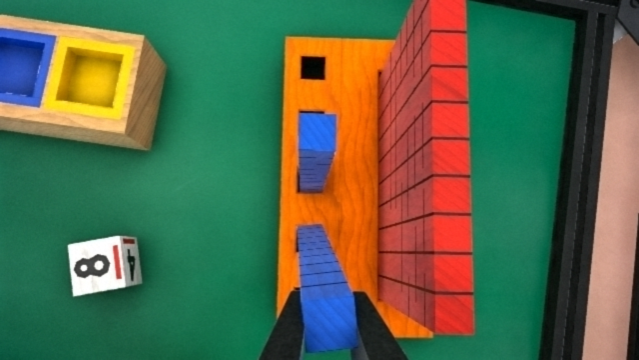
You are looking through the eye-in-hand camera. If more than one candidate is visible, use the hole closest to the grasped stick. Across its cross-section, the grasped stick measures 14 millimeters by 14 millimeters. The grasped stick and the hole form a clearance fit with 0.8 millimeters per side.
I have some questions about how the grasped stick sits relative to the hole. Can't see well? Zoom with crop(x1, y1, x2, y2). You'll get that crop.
crop(260, 180, 360, 280)
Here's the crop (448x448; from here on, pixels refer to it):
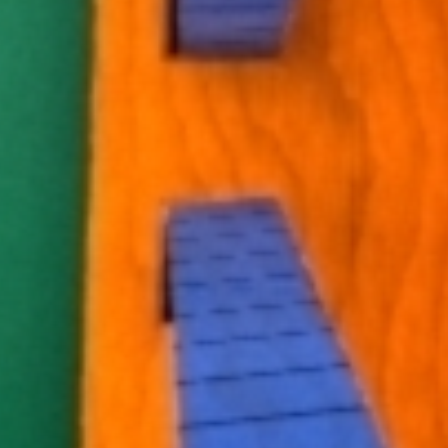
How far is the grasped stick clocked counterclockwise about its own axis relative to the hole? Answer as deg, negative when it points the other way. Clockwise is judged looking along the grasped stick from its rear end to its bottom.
+7
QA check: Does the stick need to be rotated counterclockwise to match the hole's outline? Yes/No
No
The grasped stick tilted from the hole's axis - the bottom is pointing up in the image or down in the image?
Up
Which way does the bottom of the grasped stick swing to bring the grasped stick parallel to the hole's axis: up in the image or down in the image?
Down
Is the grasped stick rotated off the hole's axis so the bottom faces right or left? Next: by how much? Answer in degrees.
1 degree left
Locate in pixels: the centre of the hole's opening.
(220, 265)
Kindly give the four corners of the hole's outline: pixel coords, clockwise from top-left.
(161, 203), (282, 205), (280, 328), (158, 326)
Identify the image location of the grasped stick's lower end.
(226, 256)
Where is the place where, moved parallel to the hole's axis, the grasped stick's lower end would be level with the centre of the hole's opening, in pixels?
(223, 261)
